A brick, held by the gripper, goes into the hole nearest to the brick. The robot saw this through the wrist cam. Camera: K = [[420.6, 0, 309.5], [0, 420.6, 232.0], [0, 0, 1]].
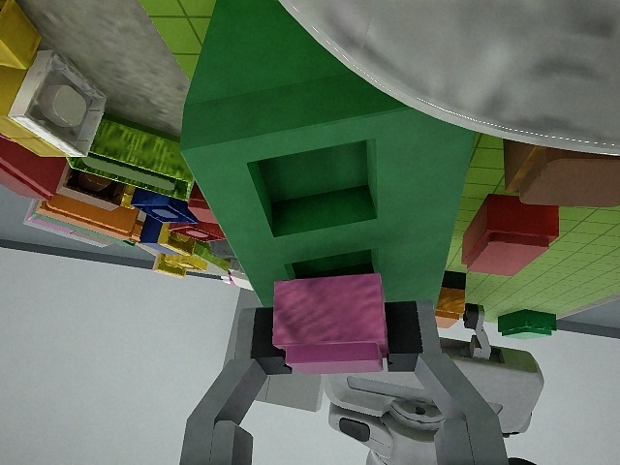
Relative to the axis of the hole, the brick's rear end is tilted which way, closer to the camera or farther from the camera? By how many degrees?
farther, 10 degrees
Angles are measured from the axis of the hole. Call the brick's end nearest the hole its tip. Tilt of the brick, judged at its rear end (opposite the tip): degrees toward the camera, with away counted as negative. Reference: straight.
-10°
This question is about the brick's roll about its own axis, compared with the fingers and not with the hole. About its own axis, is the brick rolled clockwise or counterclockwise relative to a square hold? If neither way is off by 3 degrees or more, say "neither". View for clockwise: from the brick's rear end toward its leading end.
counterclockwise
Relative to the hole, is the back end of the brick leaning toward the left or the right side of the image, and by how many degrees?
Toward the left side, 8 degrees
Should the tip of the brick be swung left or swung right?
It should be swung left.
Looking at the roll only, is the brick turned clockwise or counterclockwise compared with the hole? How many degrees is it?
counterclockwise, 5 degrees
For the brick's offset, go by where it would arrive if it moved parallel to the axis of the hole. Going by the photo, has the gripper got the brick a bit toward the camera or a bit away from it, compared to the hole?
A bit toward the camera, 12.5 mm.
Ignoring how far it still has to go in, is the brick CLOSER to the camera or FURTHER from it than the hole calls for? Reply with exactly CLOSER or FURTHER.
CLOSER
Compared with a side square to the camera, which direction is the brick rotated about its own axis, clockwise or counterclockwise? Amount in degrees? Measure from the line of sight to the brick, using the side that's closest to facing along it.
counterclockwise, 9 degrees
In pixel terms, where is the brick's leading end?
(334, 292)
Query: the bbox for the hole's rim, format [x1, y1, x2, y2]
[283, 247, 379, 306]
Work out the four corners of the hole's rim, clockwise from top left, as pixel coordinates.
(283, 264), (378, 247), (379, 292), (299, 306)
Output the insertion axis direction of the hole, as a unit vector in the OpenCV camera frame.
[-0.12, -0.80, 0.59]
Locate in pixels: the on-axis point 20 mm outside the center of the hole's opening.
(344, 330)
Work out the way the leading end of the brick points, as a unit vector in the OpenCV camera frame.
[-0.01, -0.90, 0.43]
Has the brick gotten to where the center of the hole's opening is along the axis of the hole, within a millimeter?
no
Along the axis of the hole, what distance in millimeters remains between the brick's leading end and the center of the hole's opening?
11.8 mm
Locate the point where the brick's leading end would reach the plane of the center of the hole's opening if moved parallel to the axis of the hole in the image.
(329, 262)
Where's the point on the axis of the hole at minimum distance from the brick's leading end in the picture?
(340, 308)
